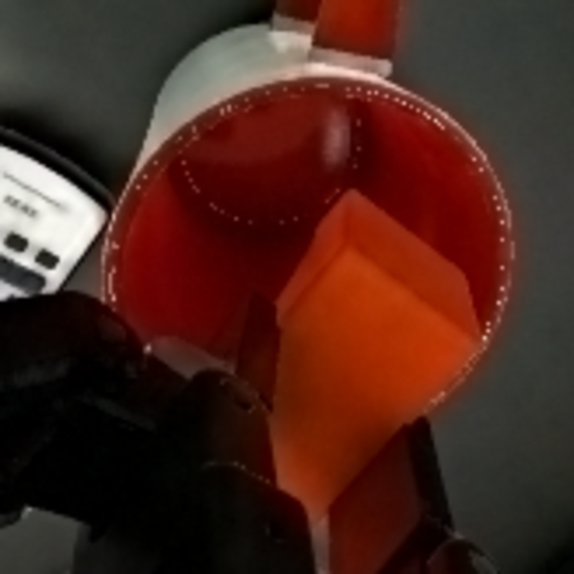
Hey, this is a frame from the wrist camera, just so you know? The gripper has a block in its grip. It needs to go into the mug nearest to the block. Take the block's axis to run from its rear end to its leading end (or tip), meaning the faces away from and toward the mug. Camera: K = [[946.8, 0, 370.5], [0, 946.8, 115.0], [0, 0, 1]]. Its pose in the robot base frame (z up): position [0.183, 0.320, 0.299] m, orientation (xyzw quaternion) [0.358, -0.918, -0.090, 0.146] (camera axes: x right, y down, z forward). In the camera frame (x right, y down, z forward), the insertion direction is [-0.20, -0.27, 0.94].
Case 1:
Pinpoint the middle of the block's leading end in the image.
(312, 340)

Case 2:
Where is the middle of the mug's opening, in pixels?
(317, 279)

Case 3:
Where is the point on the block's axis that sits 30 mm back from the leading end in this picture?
(303, 424)

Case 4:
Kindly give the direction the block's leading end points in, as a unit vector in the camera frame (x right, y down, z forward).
[-0.01, -0.24, 0.97]

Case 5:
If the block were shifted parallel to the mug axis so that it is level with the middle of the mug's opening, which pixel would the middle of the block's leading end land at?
(300, 298)

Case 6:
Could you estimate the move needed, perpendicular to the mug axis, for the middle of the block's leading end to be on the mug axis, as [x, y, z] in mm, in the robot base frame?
[0.3, -5.7, 0.0]

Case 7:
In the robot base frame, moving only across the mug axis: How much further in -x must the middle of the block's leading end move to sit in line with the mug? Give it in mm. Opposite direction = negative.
0

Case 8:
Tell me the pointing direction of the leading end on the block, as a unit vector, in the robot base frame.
[-0.17, -0.11, -0.98]

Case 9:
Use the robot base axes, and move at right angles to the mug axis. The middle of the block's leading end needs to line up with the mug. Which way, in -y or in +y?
-y

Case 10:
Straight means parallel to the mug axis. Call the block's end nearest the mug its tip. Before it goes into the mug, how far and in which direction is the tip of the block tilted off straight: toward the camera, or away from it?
5° away from the camera

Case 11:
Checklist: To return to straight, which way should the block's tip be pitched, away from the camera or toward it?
The tip should be pitched 5° toward the camera.

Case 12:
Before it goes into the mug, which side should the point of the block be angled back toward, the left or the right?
It should be angled back toward the left.

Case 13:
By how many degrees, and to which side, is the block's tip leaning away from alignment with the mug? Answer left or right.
10 degrees, right

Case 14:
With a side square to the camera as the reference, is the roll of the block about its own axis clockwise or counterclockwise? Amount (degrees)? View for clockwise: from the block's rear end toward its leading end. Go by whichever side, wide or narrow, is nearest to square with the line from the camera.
Clockwise, 32 degrees
